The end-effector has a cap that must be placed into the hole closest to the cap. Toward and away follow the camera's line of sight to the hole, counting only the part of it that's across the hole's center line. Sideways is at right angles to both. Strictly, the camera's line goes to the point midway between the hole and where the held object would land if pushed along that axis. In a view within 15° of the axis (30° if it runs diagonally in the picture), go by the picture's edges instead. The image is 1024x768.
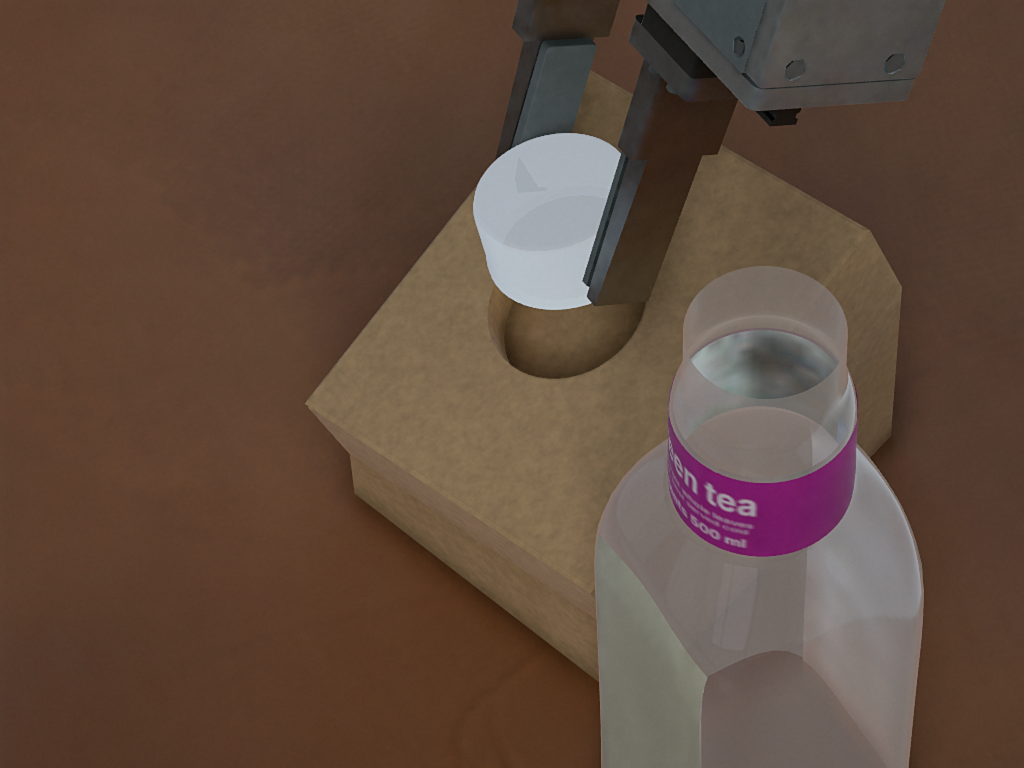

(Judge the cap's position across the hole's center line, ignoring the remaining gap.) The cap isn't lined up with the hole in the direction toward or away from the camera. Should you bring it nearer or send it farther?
Nearer

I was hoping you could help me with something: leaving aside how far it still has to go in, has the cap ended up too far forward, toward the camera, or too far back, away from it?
back

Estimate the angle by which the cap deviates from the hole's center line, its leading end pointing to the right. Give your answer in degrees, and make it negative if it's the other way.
-13

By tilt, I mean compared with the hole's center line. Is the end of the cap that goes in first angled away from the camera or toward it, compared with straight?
toward

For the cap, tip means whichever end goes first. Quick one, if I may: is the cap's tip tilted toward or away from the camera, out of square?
Toward

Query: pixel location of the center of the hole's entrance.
(566, 302)

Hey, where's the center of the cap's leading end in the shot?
(569, 247)

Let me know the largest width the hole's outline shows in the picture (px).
168

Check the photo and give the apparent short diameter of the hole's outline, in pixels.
140

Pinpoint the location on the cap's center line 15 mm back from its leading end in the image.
(556, 205)

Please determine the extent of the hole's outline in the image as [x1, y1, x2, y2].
[487, 228, 646, 378]

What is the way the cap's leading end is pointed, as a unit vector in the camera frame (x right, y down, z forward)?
[0.21, 0.64, 0.73]

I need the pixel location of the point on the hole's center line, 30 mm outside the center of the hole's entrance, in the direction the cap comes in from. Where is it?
(525, 246)

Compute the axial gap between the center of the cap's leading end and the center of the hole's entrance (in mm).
10

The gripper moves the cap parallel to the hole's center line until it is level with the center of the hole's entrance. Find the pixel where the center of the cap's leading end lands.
(582, 266)

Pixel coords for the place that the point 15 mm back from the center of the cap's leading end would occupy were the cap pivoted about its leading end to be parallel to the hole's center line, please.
(548, 218)
